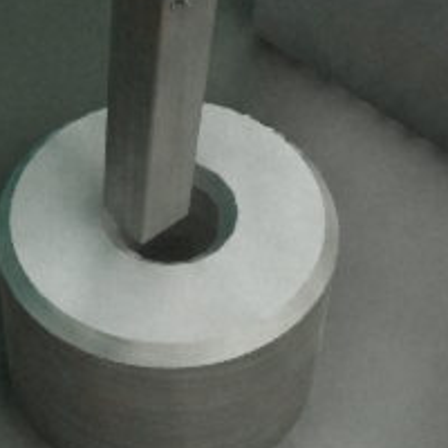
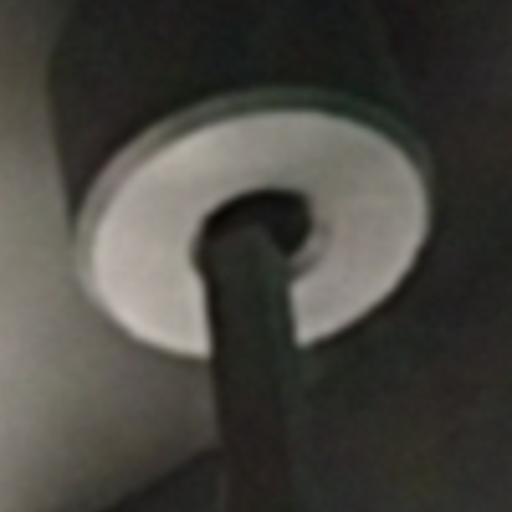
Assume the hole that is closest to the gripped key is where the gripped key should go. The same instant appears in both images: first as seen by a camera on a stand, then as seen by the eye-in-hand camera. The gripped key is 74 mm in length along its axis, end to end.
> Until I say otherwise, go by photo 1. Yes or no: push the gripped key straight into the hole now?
No. Swing the gripped key's back end 2° left and 6° to the far side, pivoting on its leading end. Shift the gripped key 2.9 mm right and 3.8 mm to the far side. Then push it straight in.
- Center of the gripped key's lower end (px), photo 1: x=145, y=209
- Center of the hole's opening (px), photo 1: x=169, y=210
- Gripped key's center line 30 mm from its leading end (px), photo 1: x=160, y=44
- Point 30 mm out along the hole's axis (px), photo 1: x=175, y=32
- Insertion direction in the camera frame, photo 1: [-0.06, 0.73, 0.68]
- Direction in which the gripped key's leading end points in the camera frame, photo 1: [-0.11, 0.66, 0.74]
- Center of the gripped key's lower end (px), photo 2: x=242, y=250
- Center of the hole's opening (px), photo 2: x=260, y=242
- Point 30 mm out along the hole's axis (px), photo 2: x=315, y=435
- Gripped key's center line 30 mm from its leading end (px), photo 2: x=266, y=457
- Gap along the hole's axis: 4.4 mm
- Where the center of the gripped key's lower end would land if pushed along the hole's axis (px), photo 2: x=235, y=224
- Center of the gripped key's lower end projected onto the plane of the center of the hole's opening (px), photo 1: x=145, y=232
